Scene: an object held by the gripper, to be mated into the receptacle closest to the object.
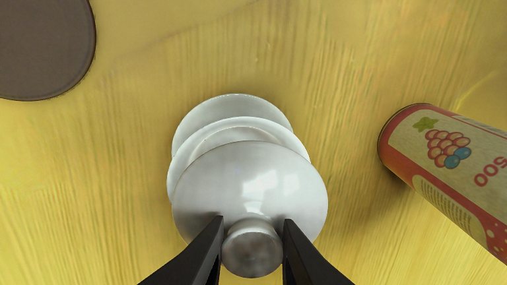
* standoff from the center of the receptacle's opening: 33 mm
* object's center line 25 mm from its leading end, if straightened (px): (259, 248)
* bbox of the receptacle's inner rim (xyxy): [172, 121, 307, 237]
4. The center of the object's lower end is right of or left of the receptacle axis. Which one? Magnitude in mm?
right, 2 mm
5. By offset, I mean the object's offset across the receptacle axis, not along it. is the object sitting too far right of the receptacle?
yes
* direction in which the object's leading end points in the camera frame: [-0.04, -0.40, 0.92]
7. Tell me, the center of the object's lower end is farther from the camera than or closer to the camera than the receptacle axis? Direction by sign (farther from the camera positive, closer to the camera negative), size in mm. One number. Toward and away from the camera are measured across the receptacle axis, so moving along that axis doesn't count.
-7
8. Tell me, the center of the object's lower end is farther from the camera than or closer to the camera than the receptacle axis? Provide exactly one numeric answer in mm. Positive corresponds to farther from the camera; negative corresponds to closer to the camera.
-7
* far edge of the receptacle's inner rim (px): (253, 236)
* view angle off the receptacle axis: 33°
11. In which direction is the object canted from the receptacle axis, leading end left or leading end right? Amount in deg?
right, 7°
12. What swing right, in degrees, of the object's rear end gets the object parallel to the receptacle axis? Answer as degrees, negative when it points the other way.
7
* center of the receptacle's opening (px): (241, 185)
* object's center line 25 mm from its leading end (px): (252, 248)
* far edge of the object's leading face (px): (262, 265)
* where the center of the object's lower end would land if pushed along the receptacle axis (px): (242, 175)
